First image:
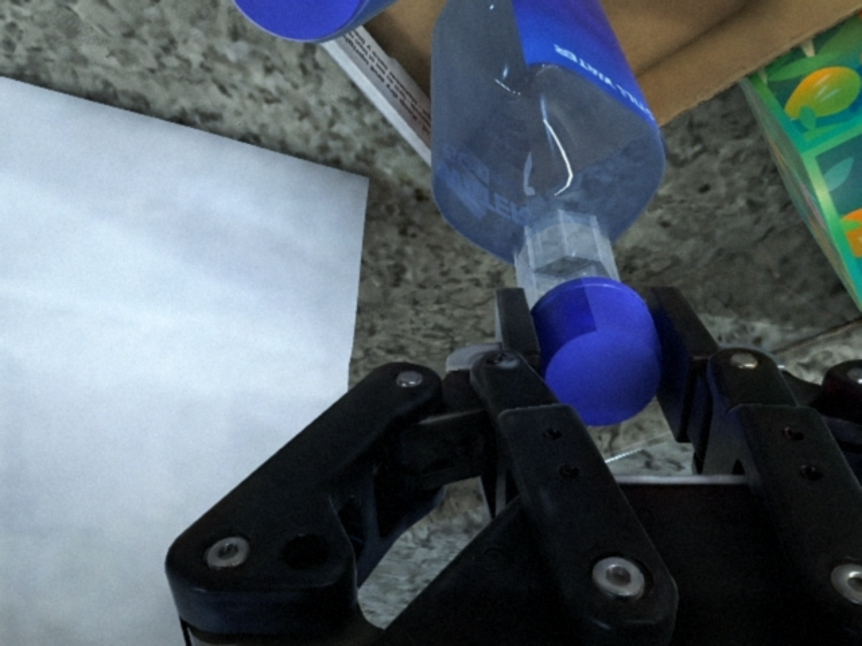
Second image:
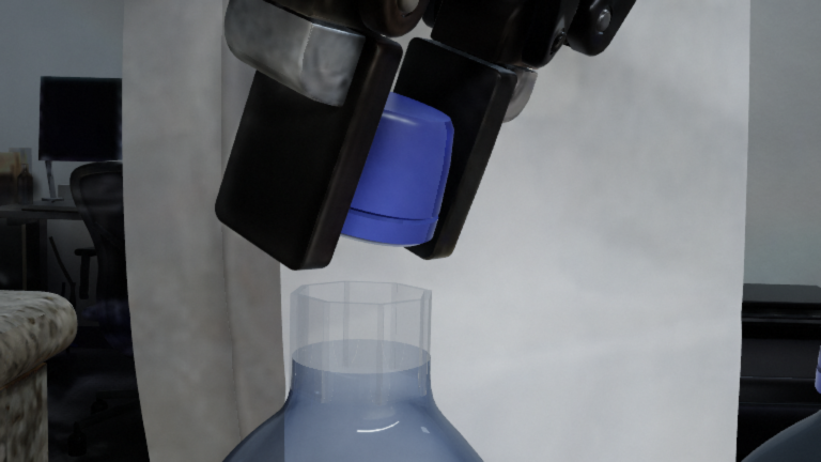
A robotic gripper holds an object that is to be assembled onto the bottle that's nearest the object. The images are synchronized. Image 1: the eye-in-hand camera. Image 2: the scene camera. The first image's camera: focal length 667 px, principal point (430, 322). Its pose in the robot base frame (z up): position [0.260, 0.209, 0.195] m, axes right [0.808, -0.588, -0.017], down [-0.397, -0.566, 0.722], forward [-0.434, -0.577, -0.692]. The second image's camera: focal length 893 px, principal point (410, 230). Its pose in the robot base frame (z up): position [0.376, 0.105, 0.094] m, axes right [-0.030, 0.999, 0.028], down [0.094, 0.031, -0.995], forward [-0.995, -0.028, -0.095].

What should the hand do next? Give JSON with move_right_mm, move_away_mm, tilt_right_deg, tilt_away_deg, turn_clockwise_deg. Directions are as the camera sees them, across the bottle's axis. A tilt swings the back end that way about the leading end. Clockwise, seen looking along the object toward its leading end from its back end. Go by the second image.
{"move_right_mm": 3.3, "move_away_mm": 0.8, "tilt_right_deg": -15, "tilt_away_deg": 11, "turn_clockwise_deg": 0}
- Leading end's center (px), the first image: (586, 333)
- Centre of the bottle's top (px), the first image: (569, 288)
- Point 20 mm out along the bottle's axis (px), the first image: (579, 345)
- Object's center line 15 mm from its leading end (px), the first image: (596, 364)
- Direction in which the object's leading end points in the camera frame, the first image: [0.05, -0.47, 0.88]
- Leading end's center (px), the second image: (346, 214)
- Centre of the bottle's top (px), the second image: (363, 291)
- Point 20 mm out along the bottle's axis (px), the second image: (365, 180)
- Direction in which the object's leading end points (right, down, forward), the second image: [-0.29, 0.92, 0.26]
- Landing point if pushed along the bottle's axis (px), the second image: (344, 292)
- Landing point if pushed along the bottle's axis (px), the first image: (578, 294)
